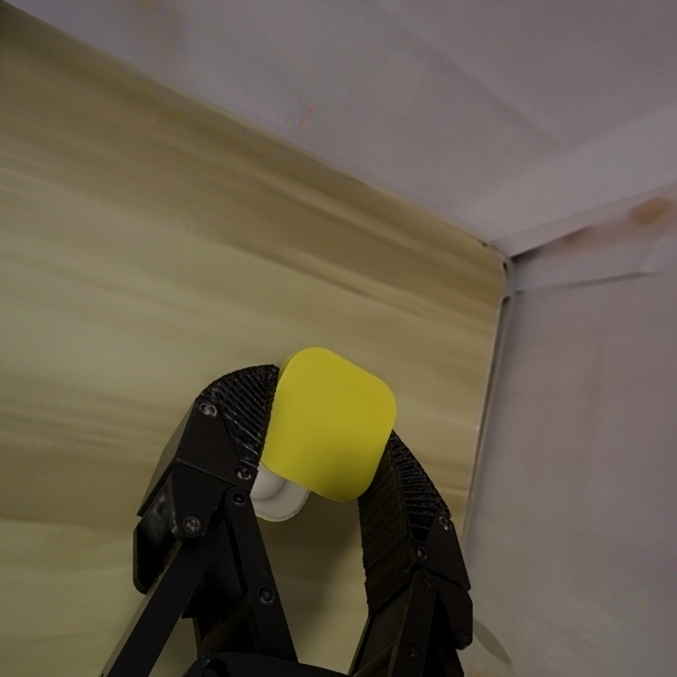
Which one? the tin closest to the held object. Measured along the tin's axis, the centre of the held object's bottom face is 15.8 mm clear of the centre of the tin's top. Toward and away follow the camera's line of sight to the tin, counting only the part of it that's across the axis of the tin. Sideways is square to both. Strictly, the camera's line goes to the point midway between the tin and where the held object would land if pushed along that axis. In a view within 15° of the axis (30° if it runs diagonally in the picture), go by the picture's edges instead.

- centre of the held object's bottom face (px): [321, 422]
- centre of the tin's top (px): [270, 453]
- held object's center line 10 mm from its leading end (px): [330, 422]
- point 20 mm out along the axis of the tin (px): [284, 464]
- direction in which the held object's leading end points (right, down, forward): [-0.39, 0.17, 0.90]
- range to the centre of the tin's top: 20.5 cm
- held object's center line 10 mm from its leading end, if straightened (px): [331, 426]
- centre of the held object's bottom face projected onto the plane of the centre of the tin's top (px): [308, 417]

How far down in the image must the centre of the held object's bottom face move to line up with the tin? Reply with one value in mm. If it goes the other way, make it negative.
22

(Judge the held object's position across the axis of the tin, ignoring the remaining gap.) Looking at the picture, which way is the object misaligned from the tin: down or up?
Up

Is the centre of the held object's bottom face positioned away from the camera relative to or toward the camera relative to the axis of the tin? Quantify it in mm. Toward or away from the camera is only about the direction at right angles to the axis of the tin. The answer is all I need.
9 mm away

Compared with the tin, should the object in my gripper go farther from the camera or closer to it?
It should go closer to the camera.

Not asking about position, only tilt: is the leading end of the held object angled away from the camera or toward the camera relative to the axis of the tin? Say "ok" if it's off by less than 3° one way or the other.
away

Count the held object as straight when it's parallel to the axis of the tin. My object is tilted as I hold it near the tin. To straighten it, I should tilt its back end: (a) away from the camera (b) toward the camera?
a
